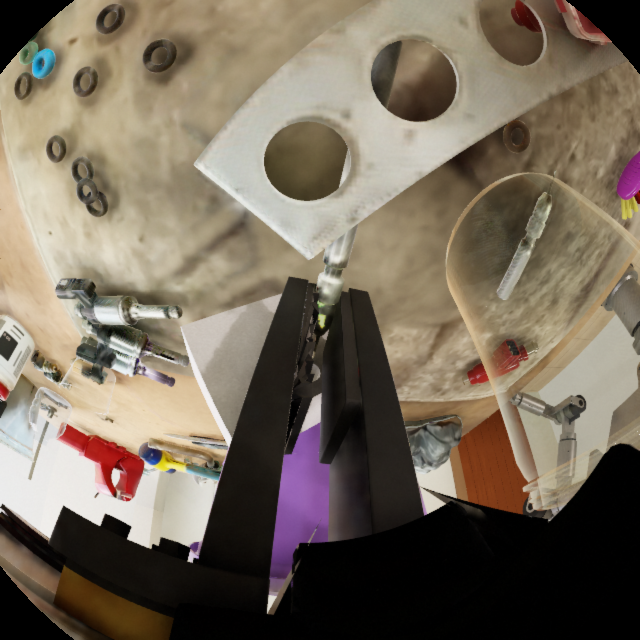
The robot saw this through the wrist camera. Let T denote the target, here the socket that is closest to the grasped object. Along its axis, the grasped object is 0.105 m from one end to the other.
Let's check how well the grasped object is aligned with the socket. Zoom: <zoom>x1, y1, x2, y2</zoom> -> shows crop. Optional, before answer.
<zoom>240, 280, 380, 420</zoom>
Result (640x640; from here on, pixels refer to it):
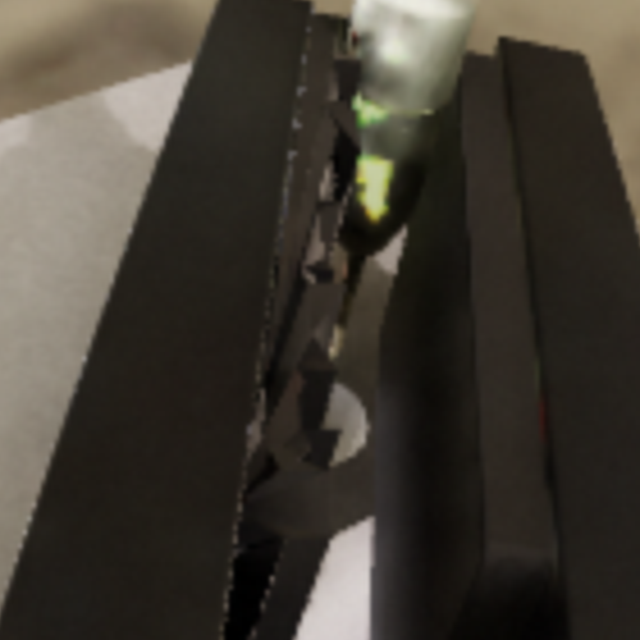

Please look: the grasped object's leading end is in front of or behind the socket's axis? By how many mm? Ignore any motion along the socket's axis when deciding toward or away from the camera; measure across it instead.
4.6 mm behind

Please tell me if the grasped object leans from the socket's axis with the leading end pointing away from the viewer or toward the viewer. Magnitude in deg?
12 degrees toward
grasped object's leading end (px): (332, 358)
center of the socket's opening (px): (317, 420)
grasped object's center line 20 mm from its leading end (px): (382, 150)
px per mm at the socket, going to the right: 12.7
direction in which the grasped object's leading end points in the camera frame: [-0.19, 0.82, 0.54]
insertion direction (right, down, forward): [-0.19, 0.68, 0.71]
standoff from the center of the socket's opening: 2.2 mm
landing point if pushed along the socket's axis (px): (327, 374)
